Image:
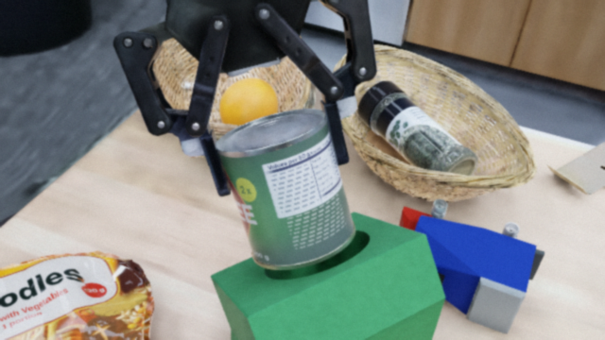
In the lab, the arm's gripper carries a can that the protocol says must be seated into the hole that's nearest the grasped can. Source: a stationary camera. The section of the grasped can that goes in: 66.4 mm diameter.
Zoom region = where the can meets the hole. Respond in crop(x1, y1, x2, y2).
crop(190, 70, 410, 290)
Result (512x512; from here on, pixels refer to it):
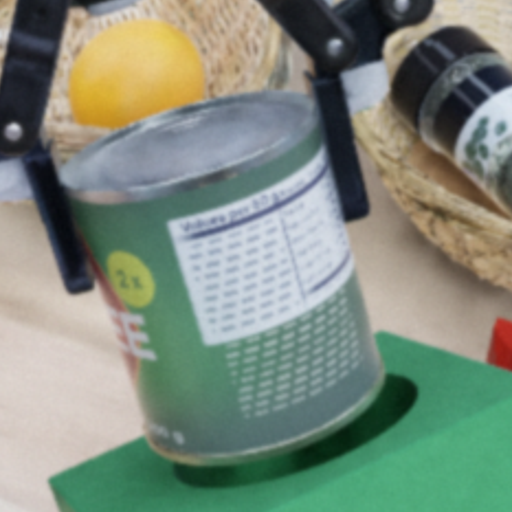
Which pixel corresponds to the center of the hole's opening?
(294,427)
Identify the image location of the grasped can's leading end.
(264,399)
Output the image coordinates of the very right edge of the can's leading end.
(382,363)
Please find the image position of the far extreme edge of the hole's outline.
(281,392)
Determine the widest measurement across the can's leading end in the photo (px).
248 px
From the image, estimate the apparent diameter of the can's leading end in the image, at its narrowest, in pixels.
108 px
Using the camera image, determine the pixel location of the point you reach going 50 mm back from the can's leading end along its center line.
(214,230)
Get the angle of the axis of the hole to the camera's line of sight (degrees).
72°
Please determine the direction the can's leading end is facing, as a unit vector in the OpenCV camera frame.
[0.26, 0.91, 0.33]
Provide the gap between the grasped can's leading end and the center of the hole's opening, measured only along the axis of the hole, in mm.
10.6 mm
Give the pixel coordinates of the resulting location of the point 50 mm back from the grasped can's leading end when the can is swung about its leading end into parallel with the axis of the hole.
(203,226)
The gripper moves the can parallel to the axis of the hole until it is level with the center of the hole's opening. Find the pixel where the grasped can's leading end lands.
(277,435)
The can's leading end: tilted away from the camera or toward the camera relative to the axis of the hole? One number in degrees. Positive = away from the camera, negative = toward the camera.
9
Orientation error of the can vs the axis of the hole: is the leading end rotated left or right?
Left
